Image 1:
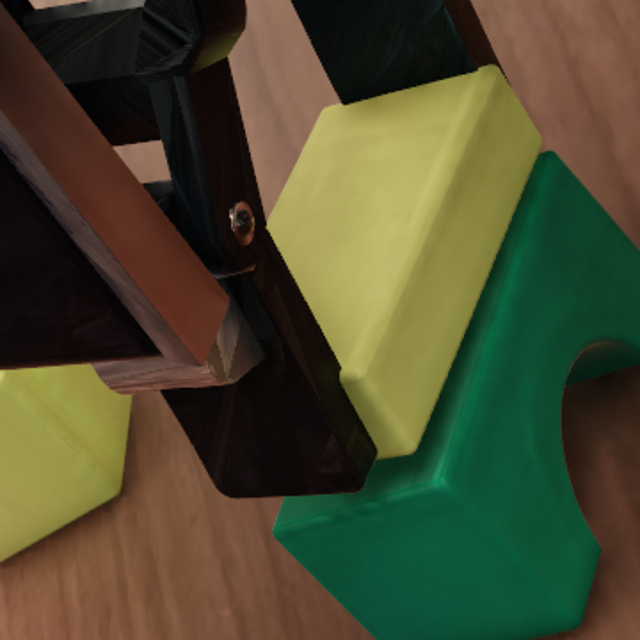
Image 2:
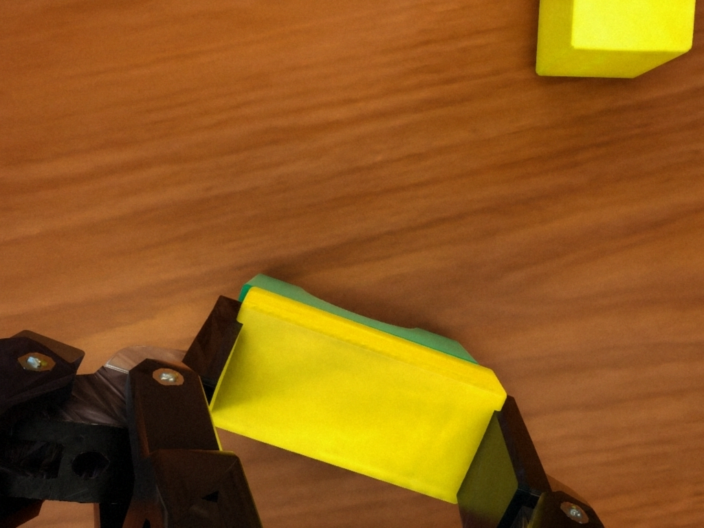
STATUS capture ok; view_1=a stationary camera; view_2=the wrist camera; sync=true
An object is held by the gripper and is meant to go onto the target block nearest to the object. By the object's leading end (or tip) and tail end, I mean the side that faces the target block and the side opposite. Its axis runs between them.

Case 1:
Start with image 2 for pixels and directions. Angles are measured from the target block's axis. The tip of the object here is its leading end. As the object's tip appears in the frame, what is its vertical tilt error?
Tip tilted up
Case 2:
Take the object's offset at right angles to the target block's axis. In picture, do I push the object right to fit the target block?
No
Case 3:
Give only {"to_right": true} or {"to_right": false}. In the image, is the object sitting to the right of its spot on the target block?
{"to_right": true}
